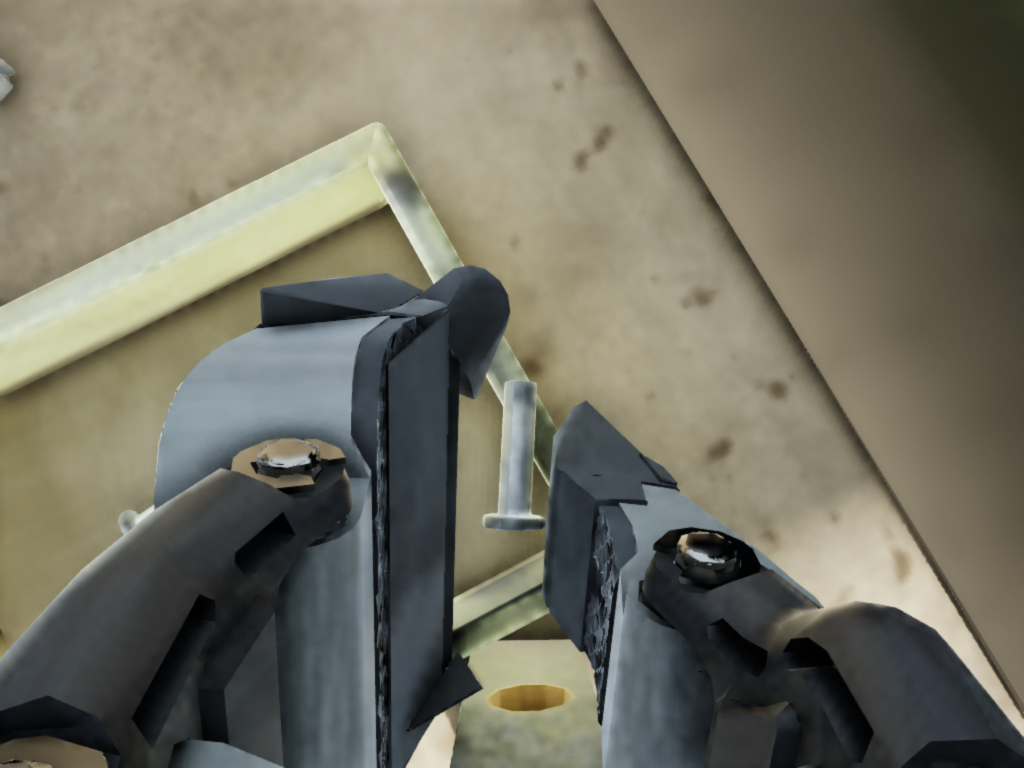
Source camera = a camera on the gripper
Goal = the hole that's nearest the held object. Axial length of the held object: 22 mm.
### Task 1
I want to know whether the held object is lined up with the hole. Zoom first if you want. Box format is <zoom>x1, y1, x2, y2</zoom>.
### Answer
<zoom>340, 310, 790, 760</zoom>
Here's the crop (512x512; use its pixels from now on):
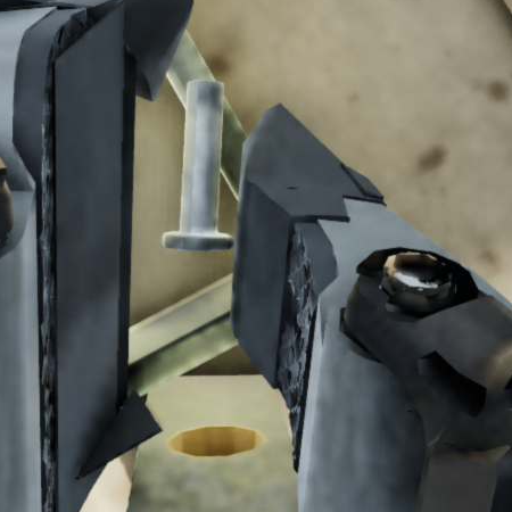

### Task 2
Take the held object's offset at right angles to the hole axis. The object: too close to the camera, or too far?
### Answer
Too close

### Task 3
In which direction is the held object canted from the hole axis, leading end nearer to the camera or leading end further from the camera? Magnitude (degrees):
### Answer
0.4 deg further

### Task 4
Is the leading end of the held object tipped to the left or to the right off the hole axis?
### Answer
left

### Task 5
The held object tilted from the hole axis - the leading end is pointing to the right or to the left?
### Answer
left

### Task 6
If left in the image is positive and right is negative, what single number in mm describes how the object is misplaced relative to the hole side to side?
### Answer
+2.0 mm
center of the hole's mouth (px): [215, 440]
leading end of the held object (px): [197, 247]
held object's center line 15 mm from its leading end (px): [203, 135]
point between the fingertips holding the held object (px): [200, 162]
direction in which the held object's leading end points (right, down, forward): [-0.05, 1.00, -0.07]
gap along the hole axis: 25.4 mm
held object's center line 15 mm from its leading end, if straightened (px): [196, 135]
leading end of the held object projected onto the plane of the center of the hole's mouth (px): [200, 442]
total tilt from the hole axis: 3.7 deg
